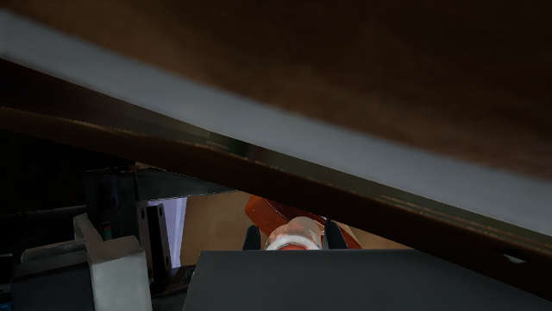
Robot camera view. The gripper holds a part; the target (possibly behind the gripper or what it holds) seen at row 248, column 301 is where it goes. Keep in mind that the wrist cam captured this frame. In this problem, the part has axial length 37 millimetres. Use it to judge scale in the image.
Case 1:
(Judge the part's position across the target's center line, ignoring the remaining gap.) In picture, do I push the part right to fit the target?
Yes
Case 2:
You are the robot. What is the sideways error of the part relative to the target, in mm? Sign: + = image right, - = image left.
-4 mm
